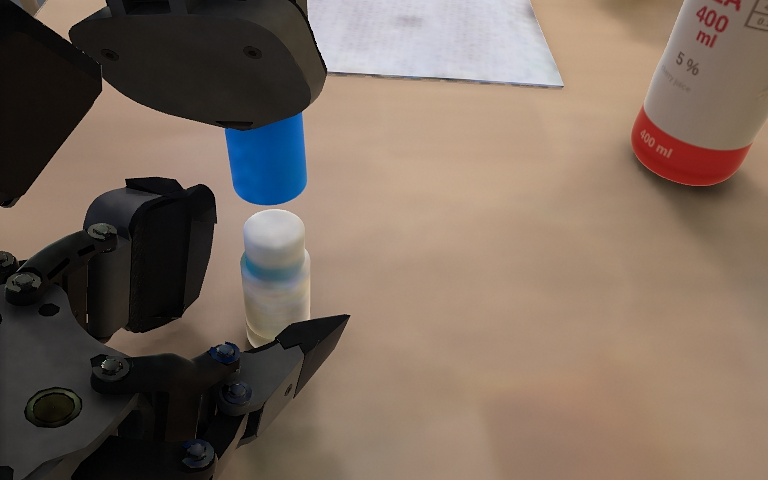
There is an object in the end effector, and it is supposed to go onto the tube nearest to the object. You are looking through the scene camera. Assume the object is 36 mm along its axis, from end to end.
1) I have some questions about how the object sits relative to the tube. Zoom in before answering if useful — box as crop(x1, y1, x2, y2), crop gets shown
crop(180, 90, 370, 280)
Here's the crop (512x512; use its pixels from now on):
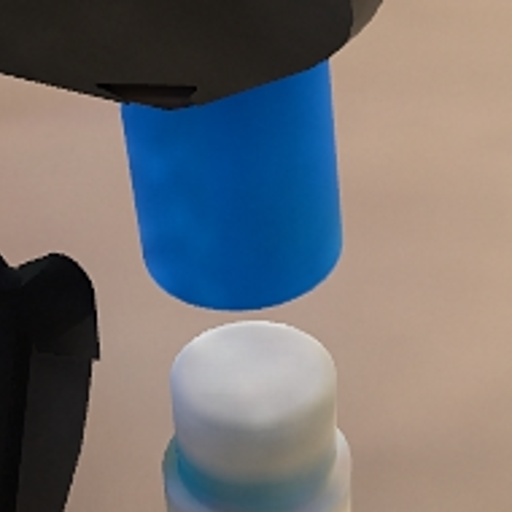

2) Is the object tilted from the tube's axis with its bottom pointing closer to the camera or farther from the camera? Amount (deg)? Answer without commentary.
closer, 1 degree

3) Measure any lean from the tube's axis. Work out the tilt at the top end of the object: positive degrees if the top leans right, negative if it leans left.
-3°

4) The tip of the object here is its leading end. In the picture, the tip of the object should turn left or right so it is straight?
left

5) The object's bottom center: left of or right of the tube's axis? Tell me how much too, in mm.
0 mm
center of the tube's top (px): (253,370)
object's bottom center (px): (243,247)
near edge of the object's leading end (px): (246,311)
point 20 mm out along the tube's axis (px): (247,254)
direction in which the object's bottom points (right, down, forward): [-0.03, 0.72, 0.69]
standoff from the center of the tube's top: 21 mm
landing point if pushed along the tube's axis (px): (249,368)
